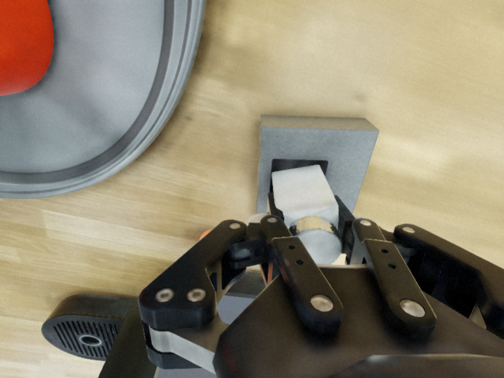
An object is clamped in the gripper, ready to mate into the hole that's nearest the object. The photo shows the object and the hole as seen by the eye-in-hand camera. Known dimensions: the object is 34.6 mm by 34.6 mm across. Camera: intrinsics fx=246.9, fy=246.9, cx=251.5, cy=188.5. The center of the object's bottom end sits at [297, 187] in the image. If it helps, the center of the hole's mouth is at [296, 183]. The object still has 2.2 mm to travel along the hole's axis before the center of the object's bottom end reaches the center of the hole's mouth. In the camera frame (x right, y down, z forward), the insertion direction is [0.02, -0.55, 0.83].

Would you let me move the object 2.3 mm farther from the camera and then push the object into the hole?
No. That move goes the wrong way. Turn the object 12.9° clockwise, as seen from its tail end. Shift the object 2.3 mm closer to the camera. Then push it straight in.
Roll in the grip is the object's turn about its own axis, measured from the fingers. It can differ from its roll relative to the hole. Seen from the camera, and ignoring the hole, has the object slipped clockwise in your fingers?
No
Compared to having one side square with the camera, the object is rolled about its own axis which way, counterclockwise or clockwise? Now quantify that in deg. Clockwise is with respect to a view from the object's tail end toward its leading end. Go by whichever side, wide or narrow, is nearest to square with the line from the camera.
Clockwise, 6.3°
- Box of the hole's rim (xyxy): [268, 158, 328, 205]
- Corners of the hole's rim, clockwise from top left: [272, 158], [328, 160], [318, 205], [268, 204]
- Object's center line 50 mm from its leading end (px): [309, 232]
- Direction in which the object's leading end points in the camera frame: [0.02, -0.54, 0.84]
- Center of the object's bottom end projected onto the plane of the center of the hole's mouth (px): [297, 186]
